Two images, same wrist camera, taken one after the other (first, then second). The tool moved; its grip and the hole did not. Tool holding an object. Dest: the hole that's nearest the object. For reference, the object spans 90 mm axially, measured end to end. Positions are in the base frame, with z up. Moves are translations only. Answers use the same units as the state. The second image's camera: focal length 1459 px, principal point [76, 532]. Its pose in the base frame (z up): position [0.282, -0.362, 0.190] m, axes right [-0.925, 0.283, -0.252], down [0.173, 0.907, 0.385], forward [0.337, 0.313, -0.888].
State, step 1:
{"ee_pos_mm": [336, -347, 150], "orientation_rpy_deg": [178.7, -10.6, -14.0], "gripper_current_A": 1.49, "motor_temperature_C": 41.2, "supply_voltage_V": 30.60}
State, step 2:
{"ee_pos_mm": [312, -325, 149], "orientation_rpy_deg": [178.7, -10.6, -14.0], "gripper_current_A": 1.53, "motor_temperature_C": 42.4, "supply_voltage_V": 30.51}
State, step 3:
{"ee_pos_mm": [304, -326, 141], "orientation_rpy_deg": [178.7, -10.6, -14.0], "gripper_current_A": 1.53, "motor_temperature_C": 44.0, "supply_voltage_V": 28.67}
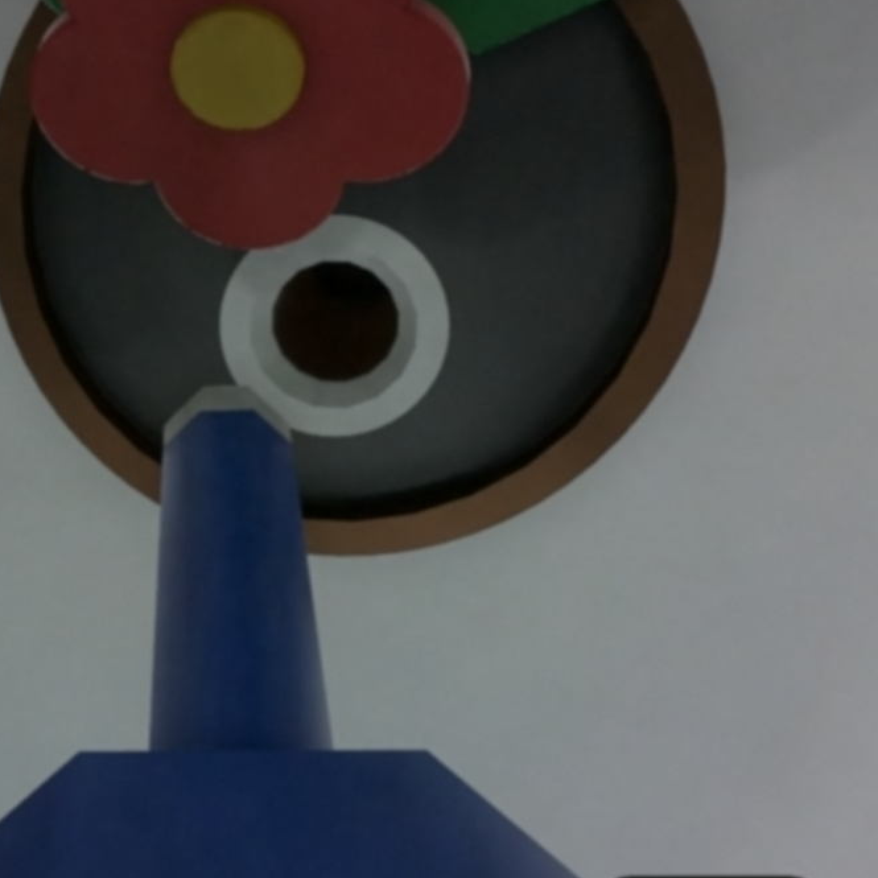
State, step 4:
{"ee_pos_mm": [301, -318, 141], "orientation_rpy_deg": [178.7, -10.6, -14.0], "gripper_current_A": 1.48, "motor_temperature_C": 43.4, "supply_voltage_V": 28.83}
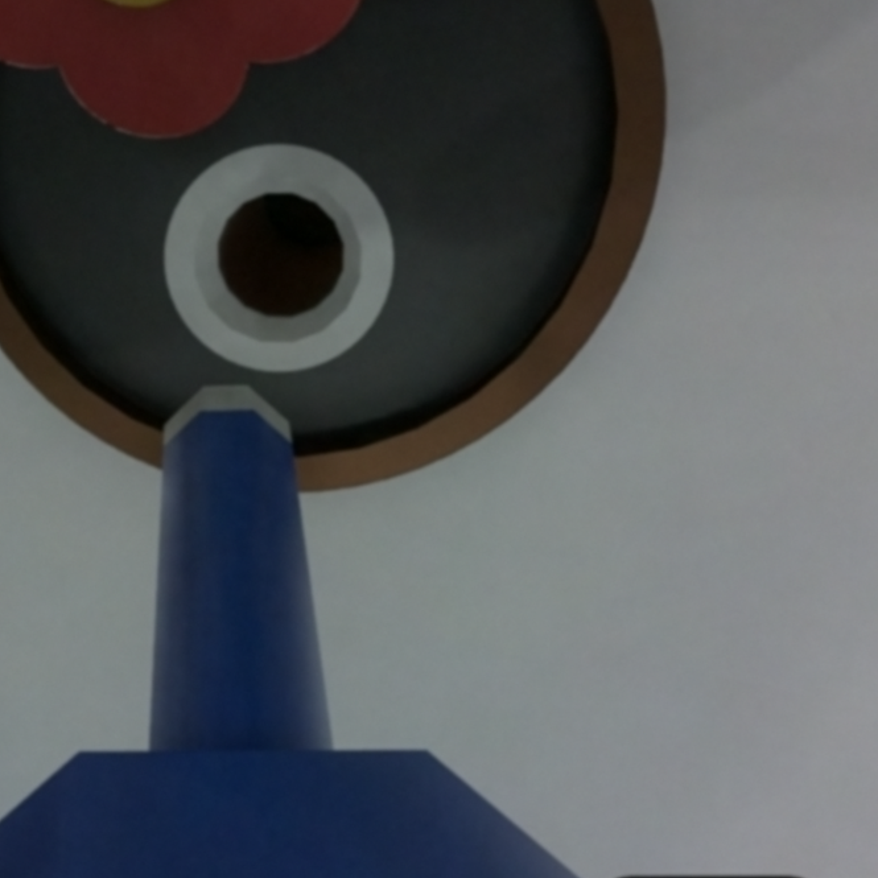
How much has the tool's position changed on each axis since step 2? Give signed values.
[-11, 7, -8]
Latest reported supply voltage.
28.83 V
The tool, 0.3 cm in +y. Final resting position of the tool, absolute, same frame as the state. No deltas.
[301, -315, 141]
